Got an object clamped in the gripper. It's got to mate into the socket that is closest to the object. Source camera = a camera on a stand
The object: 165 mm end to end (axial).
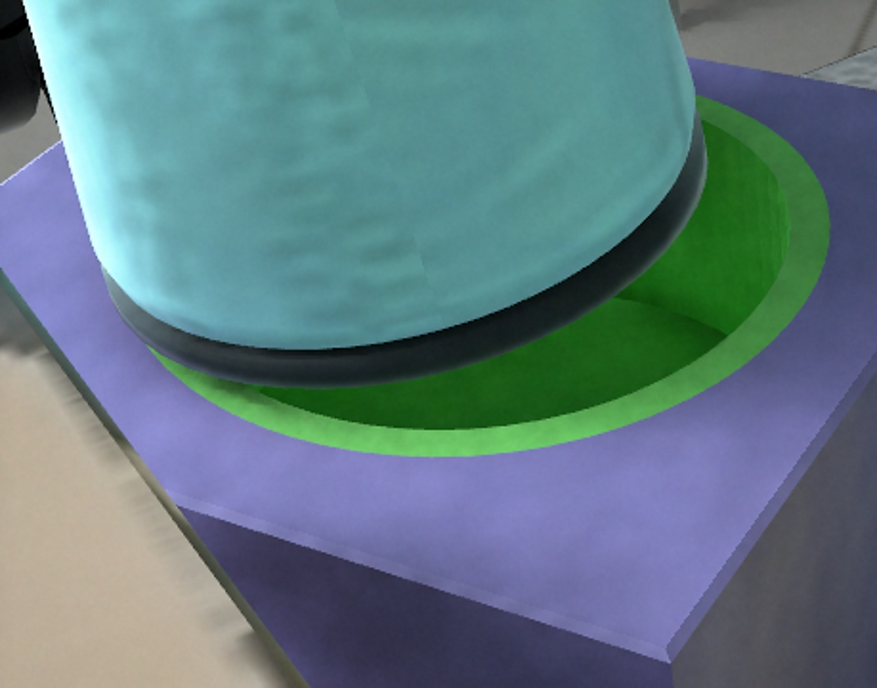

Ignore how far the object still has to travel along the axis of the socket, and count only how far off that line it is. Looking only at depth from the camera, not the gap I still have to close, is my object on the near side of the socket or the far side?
It's on the far side.

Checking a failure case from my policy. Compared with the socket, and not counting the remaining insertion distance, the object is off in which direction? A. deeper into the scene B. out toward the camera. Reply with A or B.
A

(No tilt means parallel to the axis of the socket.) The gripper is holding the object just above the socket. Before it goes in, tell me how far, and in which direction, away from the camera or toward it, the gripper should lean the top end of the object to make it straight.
2 degrees, toward the camera

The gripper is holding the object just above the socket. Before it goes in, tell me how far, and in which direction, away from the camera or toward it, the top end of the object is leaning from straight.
2 degrees, away from the camera

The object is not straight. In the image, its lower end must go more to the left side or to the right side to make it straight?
left

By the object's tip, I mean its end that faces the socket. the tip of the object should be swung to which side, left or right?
left

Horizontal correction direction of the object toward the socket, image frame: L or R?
R
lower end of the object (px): [398, 210]
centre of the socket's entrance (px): [468, 237]
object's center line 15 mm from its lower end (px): [363, 97]
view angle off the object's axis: 61°
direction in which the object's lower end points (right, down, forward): [0.21, 0.80, 0.56]
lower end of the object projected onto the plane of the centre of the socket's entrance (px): [404, 239]
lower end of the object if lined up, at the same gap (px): [463, 207]
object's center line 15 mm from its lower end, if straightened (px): [377, 96]
